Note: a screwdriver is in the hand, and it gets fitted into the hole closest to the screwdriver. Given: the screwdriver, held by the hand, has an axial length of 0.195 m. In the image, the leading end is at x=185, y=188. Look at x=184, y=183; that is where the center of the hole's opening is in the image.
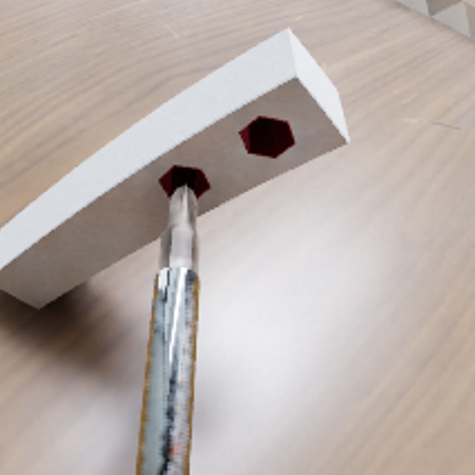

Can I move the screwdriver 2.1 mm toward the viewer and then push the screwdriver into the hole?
No. That move goes the wrong way. Shift the screwdriver 2.1 mm away from the viewer. Then slide it straight in.
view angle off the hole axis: 43°
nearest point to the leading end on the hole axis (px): x=183, y=195
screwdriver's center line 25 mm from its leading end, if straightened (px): x=177, y=281
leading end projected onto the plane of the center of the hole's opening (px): x=185, y=176
